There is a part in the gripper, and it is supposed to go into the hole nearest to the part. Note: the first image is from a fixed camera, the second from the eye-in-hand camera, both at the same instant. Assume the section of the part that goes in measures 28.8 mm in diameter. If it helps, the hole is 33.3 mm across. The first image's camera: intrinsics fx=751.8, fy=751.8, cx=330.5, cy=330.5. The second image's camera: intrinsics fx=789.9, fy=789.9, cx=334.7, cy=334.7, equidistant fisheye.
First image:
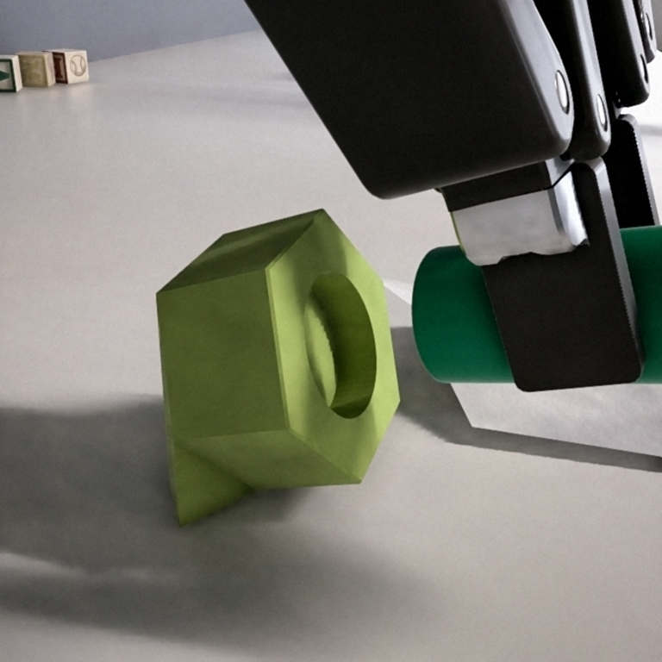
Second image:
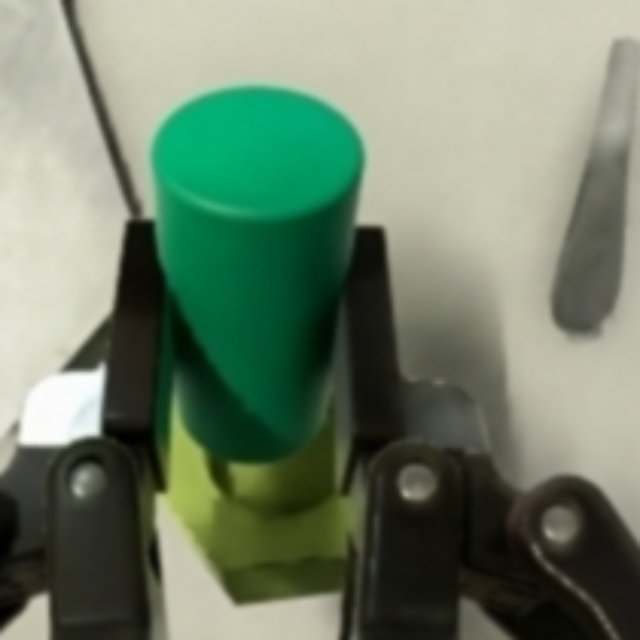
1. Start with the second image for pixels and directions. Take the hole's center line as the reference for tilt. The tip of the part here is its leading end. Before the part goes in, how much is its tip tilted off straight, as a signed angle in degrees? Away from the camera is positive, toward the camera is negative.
-4°
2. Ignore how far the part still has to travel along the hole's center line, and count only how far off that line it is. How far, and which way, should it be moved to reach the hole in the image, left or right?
4.1 mm right
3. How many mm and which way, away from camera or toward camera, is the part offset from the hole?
1.1 mm toward the camera.
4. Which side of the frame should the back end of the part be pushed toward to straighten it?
Left
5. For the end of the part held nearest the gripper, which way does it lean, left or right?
right
